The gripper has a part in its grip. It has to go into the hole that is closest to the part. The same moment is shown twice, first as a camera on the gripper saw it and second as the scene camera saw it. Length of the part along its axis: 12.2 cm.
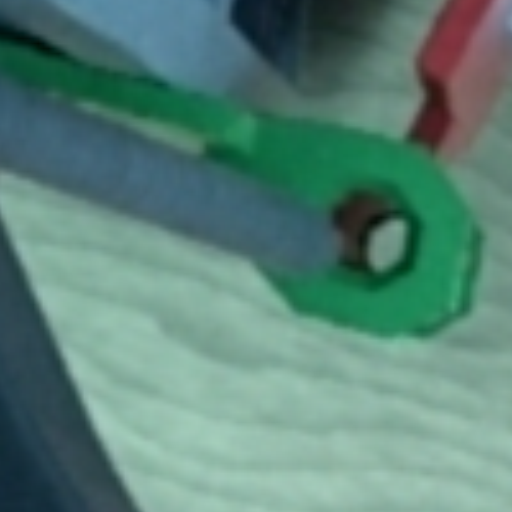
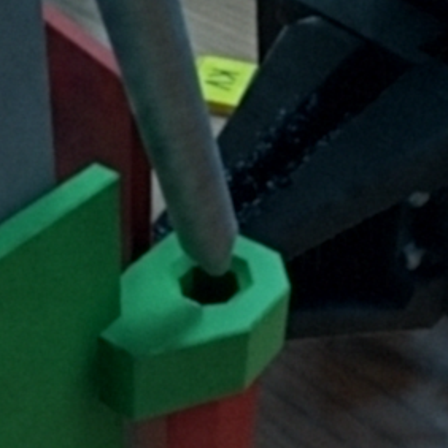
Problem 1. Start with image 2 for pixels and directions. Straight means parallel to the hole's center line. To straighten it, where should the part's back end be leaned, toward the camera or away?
It should be leaned away from the camera.
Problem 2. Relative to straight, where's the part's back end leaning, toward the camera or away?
It's leaning toward the camera.
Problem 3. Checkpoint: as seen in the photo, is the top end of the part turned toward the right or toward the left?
left
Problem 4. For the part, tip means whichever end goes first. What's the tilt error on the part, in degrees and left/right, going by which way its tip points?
12° right
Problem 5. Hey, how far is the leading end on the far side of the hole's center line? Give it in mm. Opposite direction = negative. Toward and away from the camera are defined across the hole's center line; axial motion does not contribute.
-3.0
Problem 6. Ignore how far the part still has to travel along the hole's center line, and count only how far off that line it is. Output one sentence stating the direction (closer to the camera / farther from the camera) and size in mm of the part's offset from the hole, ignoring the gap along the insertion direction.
The part is 3.0 mm closer to the camera.
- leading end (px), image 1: (328, 250)
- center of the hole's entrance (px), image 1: (362, 230)
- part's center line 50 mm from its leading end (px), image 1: (51, 142)
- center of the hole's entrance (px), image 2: (209, 276)
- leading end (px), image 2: (217, 268)
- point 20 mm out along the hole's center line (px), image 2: (218, 124)
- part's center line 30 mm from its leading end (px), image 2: (155, 58)
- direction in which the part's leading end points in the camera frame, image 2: [0.07, 0.66, 0.75]
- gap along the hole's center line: 3.9 mm
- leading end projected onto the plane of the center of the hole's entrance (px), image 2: (215, 295)
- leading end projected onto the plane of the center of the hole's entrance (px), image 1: (331, 251)
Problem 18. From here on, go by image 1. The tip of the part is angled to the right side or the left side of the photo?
It is angled to the right side.
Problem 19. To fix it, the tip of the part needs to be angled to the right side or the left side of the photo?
It needs to be angled to the left side.
